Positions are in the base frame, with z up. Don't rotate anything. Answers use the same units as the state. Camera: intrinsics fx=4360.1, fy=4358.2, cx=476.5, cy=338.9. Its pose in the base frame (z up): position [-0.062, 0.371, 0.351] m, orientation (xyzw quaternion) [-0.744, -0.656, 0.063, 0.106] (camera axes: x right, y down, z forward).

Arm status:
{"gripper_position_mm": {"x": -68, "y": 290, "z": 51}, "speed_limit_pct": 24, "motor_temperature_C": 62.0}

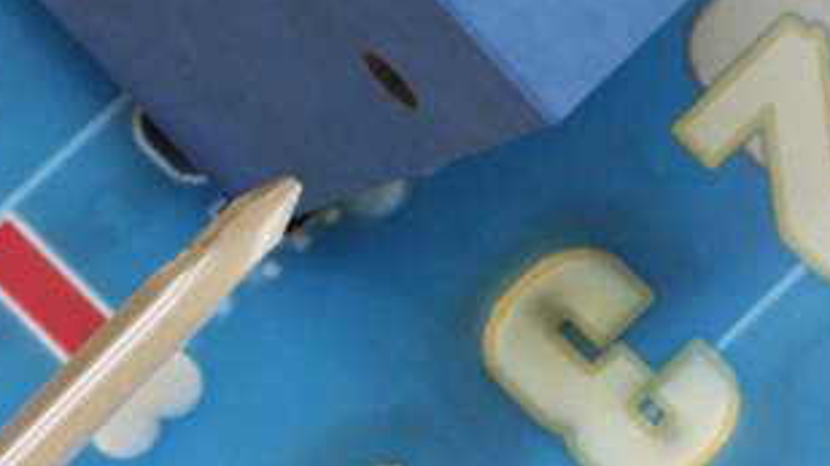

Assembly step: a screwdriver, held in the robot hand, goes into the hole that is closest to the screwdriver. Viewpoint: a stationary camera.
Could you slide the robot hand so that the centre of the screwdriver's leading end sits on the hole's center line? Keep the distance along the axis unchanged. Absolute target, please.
{"x": -69, "y": 289, "z": 47}
